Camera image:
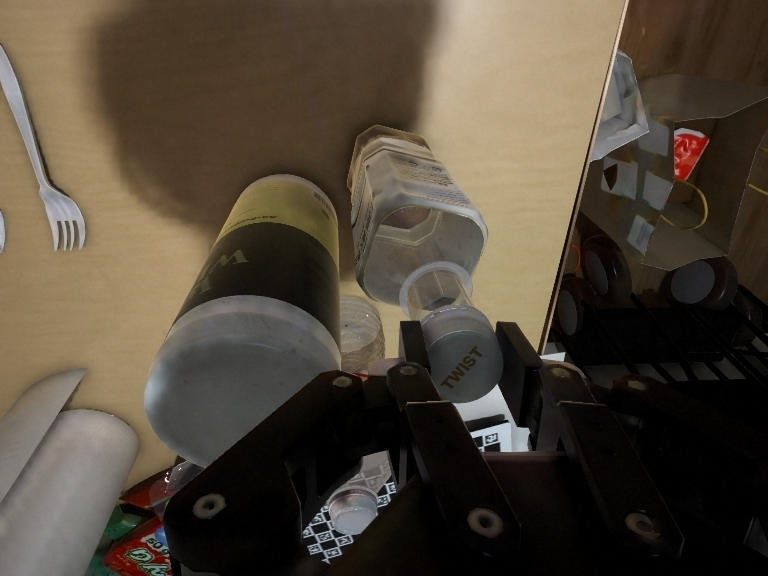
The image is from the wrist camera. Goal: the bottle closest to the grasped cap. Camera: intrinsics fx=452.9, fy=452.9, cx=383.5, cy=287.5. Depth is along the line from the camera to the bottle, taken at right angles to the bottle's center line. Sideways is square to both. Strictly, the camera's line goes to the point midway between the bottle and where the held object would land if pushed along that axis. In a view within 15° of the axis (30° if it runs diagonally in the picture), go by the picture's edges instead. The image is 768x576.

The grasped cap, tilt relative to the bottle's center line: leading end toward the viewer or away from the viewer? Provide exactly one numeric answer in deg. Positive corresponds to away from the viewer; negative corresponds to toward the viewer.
12.6

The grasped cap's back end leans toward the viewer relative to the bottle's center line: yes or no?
yes

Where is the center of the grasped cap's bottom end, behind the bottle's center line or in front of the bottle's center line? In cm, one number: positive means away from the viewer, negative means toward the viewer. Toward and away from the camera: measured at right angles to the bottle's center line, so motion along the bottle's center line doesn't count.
0.6

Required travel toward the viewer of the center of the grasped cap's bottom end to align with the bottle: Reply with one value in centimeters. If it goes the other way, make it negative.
0.6

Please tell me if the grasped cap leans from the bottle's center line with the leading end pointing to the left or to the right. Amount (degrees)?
0.1° right

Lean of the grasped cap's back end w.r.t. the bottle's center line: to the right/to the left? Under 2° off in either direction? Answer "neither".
neither
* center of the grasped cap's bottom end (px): (452, 340)
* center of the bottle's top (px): (445, 321)
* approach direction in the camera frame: [-0.10, -0.52, 0.85]
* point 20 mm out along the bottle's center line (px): (457, 353)
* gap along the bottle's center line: 0.6 cm
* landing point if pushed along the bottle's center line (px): (449, 331)
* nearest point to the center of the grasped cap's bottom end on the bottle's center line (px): (449, 330)
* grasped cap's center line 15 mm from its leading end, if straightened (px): (462, 366)
